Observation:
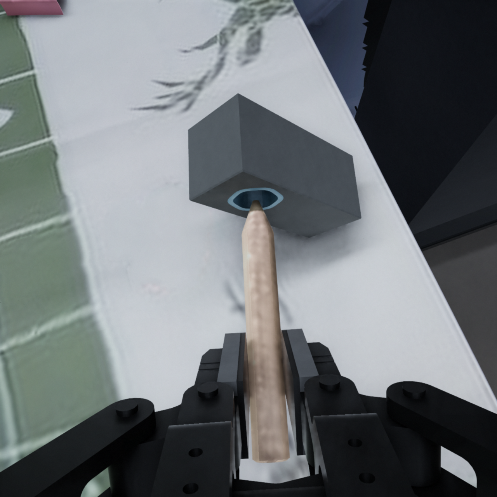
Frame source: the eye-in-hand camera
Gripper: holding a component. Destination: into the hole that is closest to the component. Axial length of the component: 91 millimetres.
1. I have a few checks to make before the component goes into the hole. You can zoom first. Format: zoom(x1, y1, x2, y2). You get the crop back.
zoom(170, 110, 350, 290)
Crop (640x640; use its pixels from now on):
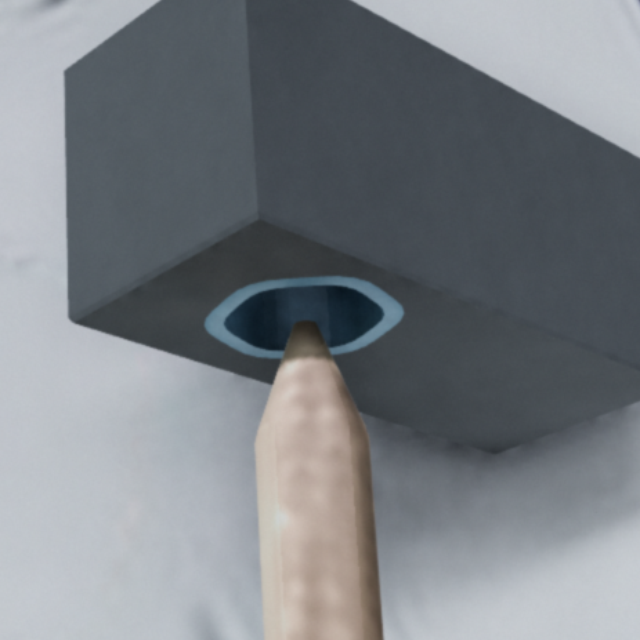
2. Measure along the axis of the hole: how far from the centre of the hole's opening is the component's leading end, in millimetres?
2 mm
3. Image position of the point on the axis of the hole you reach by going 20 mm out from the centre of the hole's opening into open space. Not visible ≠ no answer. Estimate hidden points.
(315, 492)
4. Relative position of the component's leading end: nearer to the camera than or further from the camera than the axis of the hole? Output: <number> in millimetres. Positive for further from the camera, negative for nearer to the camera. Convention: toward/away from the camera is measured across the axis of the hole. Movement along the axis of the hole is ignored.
-3
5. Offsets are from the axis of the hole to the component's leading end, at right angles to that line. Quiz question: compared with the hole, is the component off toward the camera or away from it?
Toward it
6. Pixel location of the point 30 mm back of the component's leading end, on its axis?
(321, 595)
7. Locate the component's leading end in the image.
(305, 325)
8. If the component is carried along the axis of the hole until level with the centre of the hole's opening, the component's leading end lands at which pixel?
(303, 308)
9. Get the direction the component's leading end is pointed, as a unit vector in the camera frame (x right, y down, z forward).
[-0.05, -0.95, 0.32]
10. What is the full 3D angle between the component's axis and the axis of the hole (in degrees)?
0°
